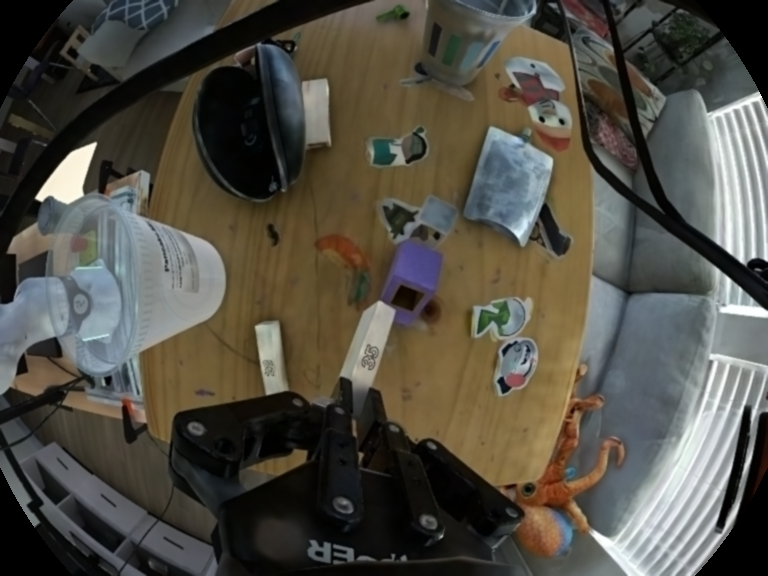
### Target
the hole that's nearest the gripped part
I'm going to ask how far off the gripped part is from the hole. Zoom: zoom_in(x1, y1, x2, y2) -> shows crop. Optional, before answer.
zoom_in(260, 220, 470, 430)
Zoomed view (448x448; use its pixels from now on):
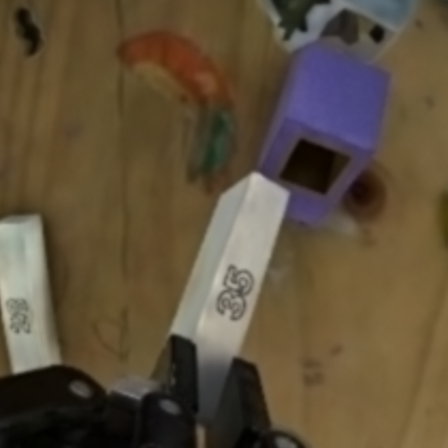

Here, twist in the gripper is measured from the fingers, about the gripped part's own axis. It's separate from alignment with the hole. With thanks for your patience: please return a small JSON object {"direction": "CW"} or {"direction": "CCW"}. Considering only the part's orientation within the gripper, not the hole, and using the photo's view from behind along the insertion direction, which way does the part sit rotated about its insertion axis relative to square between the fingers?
{"direction": "CW"}

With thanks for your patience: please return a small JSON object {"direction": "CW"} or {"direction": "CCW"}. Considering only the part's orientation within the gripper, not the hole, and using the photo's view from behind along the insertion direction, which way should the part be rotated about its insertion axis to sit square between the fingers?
{"direction": "CCW"}

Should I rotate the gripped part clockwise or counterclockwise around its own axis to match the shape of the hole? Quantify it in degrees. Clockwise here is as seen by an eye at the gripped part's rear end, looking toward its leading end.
16 deg counterclockwise

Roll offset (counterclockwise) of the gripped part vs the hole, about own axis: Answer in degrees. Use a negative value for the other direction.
-16

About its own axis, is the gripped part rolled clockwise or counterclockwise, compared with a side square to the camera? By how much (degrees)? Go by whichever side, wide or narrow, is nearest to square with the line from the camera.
20 deg clockwise
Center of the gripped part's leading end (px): [254, 193]
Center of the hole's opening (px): [313, 168]
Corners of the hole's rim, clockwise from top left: [299, 138], [352, 157], [324, 195], [278, 178]
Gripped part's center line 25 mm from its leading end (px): [230, 262]
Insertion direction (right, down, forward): [0.26, -0.80, 0.54]
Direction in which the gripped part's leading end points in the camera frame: [0.28, -0.80, 0.53]
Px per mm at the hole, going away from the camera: 1.6
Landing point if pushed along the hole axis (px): [267, 153]
